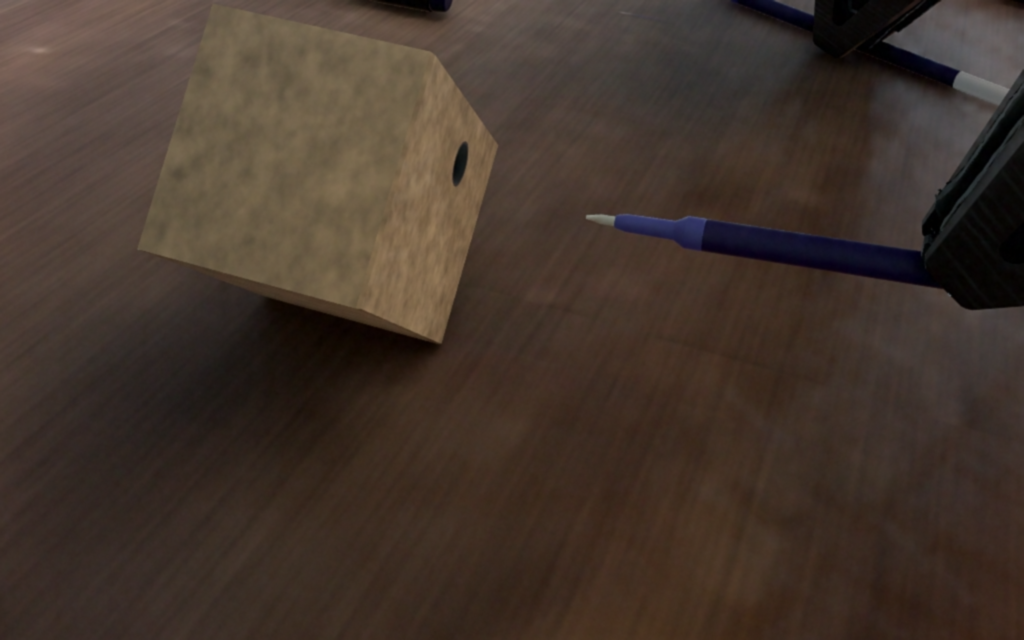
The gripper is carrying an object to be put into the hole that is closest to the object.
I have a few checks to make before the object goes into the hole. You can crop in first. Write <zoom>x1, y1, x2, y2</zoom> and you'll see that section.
<zoom>330, 0, 740, 410</zoom>
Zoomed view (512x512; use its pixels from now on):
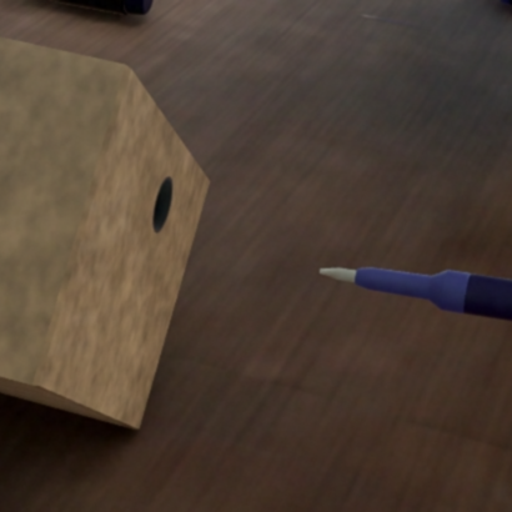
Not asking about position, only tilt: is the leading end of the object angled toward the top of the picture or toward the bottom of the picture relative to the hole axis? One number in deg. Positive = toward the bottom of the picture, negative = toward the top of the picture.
5
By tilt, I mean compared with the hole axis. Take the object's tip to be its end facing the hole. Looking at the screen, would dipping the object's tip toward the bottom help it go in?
No
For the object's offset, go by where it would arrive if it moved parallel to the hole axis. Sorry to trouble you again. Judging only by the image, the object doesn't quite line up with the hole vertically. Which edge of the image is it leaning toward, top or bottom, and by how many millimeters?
Bottom, 3.7 mm
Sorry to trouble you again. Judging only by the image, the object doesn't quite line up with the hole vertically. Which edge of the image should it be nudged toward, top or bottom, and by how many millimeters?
Top, 3.7 mm
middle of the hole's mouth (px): [162, 204]
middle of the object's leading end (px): [320, 271]
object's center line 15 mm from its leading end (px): [430, 287]
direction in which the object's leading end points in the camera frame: [-0.95, -0.17, 0.26]
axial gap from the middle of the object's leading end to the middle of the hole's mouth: 23.7 mm
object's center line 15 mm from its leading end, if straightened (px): [428, 297]
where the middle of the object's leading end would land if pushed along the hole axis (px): [155, 230]
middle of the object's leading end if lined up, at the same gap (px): [327, 244]
